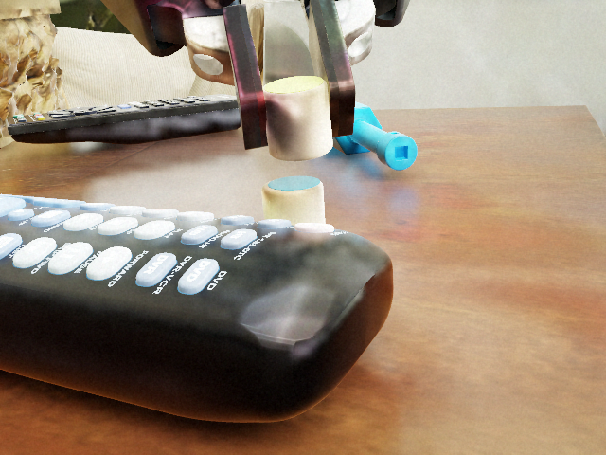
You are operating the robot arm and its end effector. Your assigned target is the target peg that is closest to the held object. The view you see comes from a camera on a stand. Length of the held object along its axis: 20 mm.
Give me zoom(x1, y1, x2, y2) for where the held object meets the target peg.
zoom(220, 10, 420, 210)
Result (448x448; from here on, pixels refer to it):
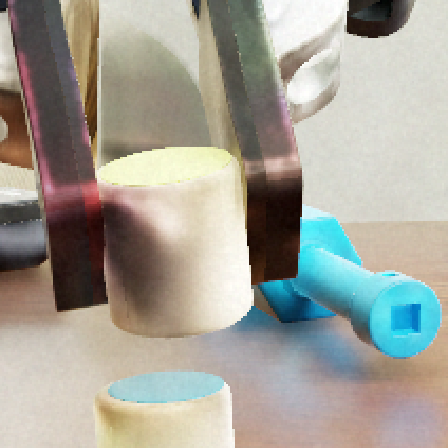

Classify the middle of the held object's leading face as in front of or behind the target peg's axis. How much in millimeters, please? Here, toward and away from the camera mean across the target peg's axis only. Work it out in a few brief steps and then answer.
Bottom at [181, 313], target peg at [160, 387]
Gap along the axis ≈ 9.8 mm
Pushed straight on, it lands at [186, 387]
Its miss has a component of 2.2 px toward the viewer
Scale that way ≈ 1.96 px/mm
Offset = 2.2 / 1.96 = 1.1 mm
Answer: in front, 1.1 mm

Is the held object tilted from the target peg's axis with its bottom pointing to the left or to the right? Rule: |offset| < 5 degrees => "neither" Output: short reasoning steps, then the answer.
Bottom at [181, 313]
10 mm back along its center line: [173, 238]
If it were straight, that would be at [176, 235]
The difference has a component of 3.6 px to the left
At about 7.92 px/mm, that's 3.6 / 7.92 = 0.5 mm
Its upper end leans asin(0.5 / 10) = 3° that way, so its bottom points to the right
Answer: neither

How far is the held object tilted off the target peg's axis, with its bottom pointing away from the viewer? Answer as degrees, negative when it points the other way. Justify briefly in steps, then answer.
Bottom at [181, 313]
10 mm back along its center line: [173, 238]
If it were straight, that would be at [176, 235]
The difference has a component of 1.9 px toward the viewer
At about 1.3 px/mm, that's 1.9 / 1.3 = 1.5 mm
Its upper end leans asin(1.5 / 10) = 9° that way, so its bottom points away from the viewer
Answer: 9
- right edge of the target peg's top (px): [229, 382]
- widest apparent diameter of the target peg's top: 137 px
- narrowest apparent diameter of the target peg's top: 35 px
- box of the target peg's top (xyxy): [93, 369, 229, 406]
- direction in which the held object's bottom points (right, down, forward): [0.11, 0.88, 0.46]
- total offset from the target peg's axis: 3.6 mm
